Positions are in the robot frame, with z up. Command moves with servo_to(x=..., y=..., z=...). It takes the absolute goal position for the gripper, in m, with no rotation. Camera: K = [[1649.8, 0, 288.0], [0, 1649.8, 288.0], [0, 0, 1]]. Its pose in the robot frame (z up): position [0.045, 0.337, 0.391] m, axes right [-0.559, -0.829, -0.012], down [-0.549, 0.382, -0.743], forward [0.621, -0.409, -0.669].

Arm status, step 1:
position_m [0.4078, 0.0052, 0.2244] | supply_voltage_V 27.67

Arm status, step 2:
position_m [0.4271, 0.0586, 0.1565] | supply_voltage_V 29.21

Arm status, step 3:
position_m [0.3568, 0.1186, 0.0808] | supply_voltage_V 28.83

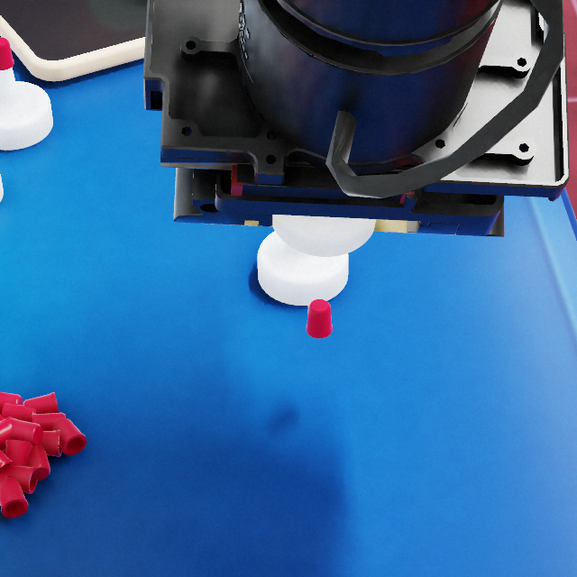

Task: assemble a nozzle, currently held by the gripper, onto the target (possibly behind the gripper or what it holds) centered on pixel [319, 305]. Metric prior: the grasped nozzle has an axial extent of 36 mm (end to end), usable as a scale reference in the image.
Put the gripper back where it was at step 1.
servo_to(x=0.4078, y=0.0052, z=0.2244)
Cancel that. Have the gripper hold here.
servo_to(x=0.3568, y=0.1186, z=0.0808)
